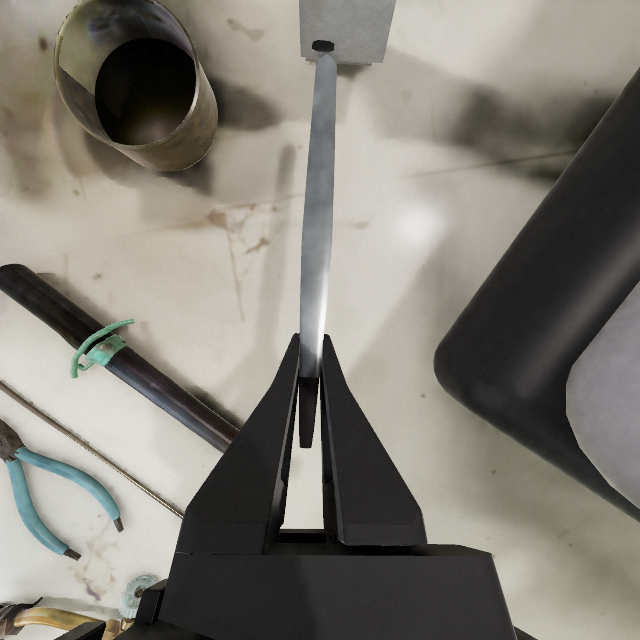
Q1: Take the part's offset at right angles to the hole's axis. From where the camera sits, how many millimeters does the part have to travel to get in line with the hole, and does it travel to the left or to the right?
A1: 2.4 mm, to the left
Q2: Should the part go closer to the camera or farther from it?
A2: Farther
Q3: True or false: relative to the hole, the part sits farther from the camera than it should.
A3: False
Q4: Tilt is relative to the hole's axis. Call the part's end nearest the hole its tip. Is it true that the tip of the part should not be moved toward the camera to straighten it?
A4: Yes
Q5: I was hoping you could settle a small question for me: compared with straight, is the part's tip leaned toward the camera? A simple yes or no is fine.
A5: Yes
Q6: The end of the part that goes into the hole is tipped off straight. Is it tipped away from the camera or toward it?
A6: toward
